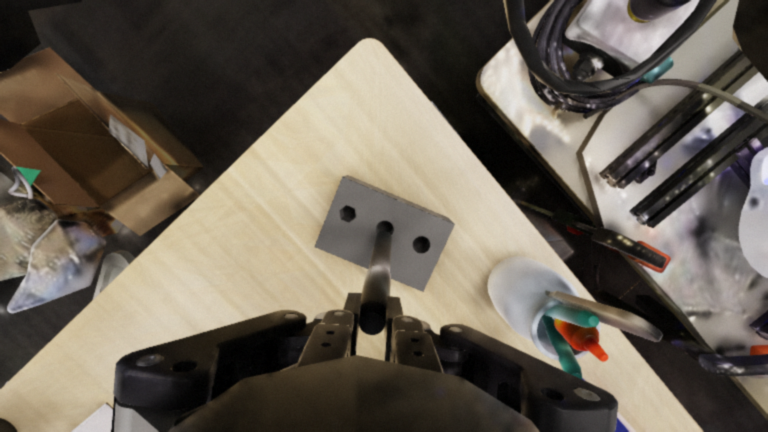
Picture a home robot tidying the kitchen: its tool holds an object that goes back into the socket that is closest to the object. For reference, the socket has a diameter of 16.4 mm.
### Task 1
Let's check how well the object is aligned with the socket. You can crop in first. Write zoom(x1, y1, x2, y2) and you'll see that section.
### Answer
zoom(350, 180, 450, 280)
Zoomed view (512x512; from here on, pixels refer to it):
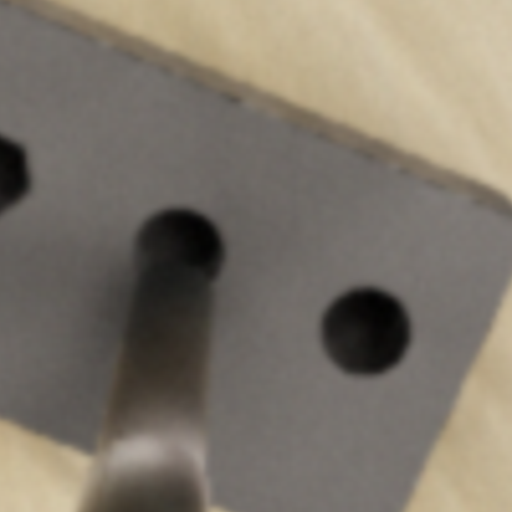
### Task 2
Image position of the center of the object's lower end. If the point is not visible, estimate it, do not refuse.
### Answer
(172, 298)
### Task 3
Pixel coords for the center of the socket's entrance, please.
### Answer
(178, 253)
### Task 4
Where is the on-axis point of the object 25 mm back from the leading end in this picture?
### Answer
(166, 347)
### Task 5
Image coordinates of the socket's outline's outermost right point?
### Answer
(223, 253)
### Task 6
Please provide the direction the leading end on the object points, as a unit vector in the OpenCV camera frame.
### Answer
[0.04, -0.25, 0.97]
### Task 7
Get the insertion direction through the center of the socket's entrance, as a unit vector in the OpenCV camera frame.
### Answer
[0.02, -0.16, 0.99]
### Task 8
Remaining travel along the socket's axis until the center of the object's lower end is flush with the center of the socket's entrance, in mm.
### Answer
Can't tell exactly when looking along the axis: roughly 0 to 31 mm. A side view would settle it.
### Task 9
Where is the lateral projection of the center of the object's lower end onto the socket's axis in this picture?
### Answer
(177, 259)
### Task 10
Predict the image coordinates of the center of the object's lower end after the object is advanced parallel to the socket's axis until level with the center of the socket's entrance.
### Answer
(173, 291)
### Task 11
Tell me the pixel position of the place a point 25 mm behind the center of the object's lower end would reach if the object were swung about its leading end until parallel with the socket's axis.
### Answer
(169, 332)
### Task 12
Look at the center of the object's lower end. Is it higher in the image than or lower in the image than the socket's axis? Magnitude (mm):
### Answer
lower, 7.1 mm
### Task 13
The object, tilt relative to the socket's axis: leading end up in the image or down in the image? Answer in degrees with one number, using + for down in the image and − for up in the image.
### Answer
-6
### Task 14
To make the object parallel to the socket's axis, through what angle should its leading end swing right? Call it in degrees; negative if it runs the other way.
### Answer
-1
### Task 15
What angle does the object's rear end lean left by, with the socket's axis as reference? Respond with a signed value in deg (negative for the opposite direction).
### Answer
1
